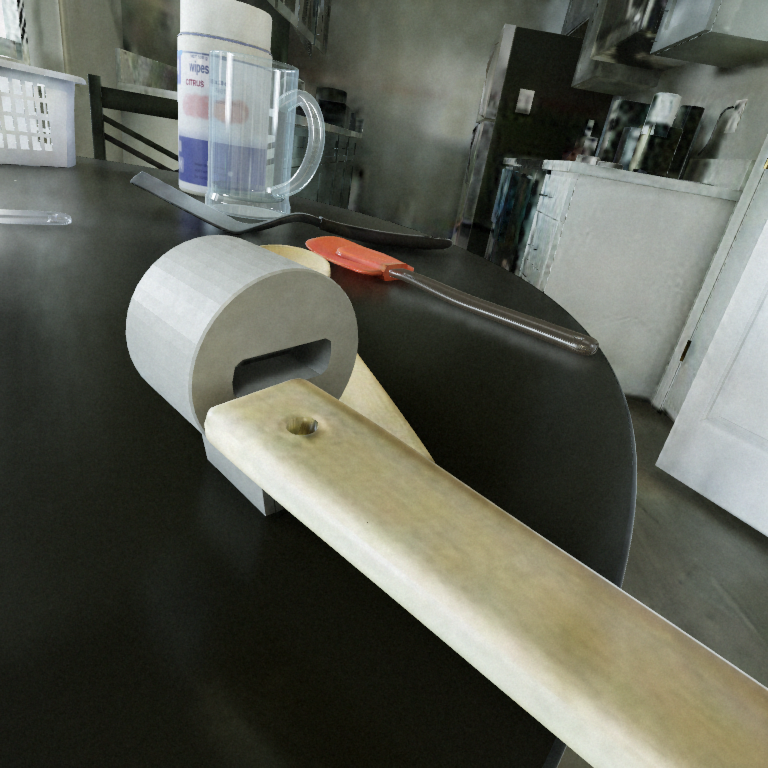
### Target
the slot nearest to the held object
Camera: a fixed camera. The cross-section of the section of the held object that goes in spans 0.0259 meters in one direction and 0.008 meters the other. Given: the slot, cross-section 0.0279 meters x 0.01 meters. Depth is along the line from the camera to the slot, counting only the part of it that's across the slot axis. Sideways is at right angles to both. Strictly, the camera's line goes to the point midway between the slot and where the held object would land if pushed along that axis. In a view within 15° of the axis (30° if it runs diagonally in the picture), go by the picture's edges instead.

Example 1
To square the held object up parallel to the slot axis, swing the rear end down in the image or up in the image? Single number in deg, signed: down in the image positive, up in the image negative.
-1

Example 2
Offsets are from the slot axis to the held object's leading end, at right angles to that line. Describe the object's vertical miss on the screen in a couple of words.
Too far down

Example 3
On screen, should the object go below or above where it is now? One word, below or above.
above

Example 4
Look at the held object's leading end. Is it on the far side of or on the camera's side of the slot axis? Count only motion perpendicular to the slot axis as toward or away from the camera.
camera's side

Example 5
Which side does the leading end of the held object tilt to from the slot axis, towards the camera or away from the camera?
towards

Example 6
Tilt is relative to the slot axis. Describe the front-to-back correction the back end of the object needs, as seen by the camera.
Leaning toward the camera

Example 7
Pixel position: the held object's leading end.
(252, 402)

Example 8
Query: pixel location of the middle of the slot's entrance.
(285, 367)

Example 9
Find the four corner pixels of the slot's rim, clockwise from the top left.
(231, 361), (332, 336), (329, 372), (232, 402)

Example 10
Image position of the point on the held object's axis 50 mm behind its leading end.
(436, 546)

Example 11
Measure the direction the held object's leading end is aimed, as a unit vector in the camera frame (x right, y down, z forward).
[-0.74, -0.46, 0.50]

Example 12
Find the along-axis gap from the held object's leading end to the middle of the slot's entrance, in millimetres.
6.7 mm

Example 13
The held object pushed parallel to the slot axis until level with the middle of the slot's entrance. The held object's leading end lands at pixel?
(235, 389)
